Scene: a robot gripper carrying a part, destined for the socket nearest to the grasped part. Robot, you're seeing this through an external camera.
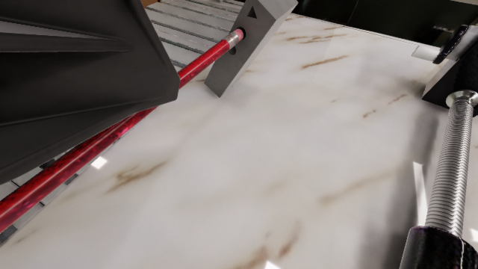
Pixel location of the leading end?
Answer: (239, 33)

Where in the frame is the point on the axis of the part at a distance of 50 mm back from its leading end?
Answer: (194, 68)

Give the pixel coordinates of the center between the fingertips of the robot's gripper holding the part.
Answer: (170, 84)

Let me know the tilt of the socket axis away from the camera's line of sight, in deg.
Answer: 36°

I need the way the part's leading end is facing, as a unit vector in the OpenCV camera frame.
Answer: [0.52, -0.69, 0.50]

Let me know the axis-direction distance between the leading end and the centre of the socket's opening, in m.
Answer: 0.001 m

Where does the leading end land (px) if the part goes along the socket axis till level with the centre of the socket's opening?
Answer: (240, 33)

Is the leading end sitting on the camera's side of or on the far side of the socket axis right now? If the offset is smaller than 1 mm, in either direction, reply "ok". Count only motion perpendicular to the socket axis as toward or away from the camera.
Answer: ok

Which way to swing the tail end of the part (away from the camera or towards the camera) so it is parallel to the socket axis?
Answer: Towards

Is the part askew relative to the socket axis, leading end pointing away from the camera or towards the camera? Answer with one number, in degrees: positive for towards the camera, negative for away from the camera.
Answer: +2

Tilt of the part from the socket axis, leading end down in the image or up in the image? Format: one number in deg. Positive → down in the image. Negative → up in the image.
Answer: -1

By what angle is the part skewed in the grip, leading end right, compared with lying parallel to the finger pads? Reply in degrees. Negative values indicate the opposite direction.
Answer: 0
